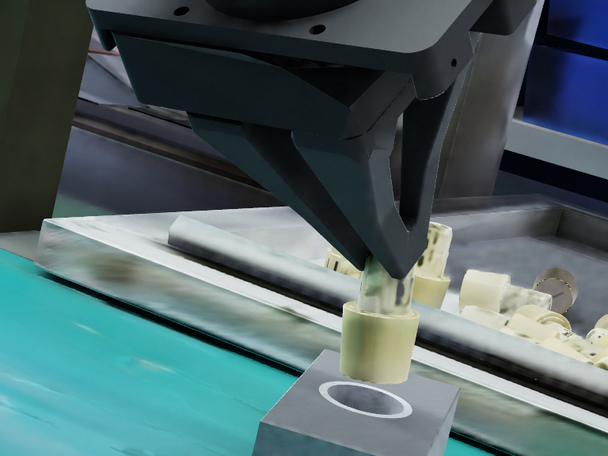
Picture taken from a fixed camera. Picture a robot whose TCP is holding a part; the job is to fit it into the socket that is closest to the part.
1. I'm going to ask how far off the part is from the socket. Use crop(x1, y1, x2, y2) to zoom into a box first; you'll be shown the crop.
crop(190, 196, 450, 456)
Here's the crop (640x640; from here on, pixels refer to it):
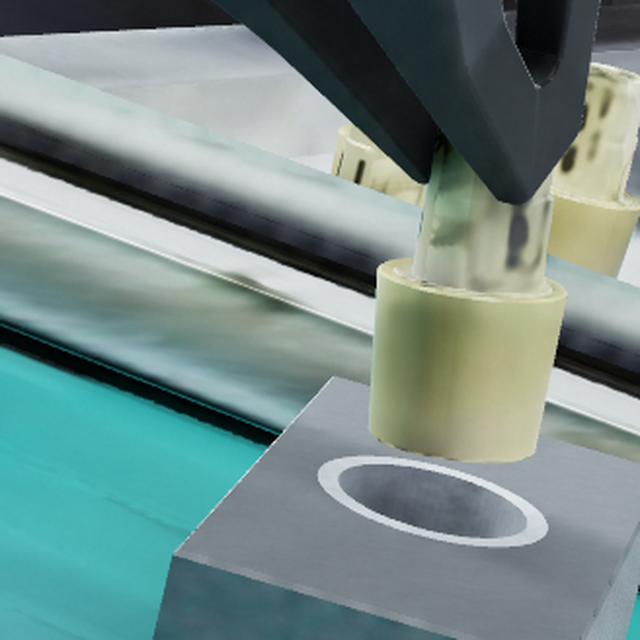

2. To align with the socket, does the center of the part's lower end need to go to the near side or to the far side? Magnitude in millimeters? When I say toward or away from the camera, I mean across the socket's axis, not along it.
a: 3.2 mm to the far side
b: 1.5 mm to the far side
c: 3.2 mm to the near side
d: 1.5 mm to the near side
a

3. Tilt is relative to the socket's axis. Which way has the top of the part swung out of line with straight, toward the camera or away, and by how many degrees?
Away from the camera, 4°

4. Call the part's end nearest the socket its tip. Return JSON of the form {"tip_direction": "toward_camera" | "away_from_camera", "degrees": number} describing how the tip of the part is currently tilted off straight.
{"tip_direction": "toward_camera", "degrees": 4}

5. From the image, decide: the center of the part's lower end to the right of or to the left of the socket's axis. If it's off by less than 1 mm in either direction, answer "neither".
neither

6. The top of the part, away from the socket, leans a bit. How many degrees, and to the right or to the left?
6° to the left

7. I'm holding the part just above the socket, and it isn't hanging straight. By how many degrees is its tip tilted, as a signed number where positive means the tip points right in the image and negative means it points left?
6°
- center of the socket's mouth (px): (432, 500)
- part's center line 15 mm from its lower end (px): (467, 316)
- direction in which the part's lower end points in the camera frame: [-0.12, 0.98, 0.14]
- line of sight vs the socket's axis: 73°
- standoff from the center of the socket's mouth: 8.5 mm
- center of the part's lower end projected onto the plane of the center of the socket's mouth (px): (434, 509)
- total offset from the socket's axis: 3.3 mm
